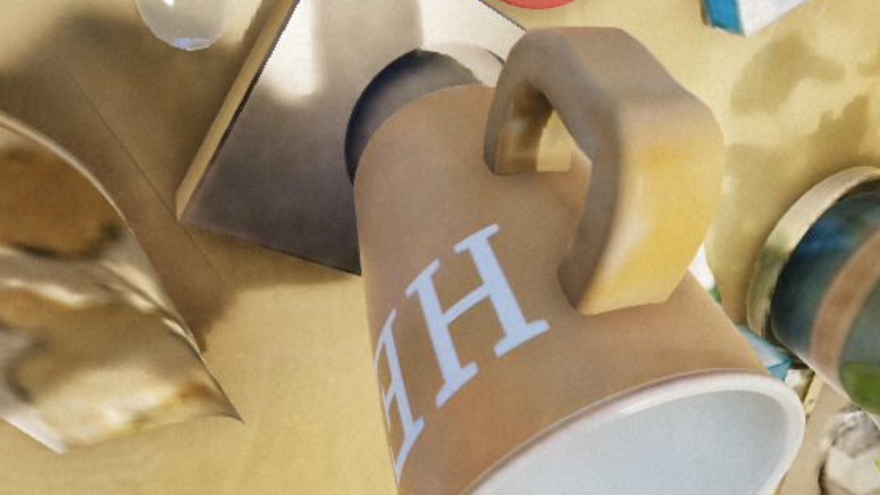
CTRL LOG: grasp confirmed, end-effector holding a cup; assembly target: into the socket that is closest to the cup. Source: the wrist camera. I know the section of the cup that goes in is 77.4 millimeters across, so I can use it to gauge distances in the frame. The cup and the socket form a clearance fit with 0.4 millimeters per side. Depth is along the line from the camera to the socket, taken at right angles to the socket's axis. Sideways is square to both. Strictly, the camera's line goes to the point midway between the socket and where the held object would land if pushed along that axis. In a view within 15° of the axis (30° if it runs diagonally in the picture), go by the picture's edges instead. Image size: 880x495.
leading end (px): (456, 172)
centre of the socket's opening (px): (444, 141)
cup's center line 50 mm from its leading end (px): (501, 267)
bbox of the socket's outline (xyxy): [344, 41, 531, 230]
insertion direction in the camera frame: [-0.43, -0.36, 0.83]
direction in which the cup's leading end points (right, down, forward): [-0.32, -0.55, 0.77]
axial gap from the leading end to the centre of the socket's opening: 17.9 mm
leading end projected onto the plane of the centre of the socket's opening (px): (438, 155)
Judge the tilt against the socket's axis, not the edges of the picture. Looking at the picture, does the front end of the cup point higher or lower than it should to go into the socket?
higher
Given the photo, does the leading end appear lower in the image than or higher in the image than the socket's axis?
lower
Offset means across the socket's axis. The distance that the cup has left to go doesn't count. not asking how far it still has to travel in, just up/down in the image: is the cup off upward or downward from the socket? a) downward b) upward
a
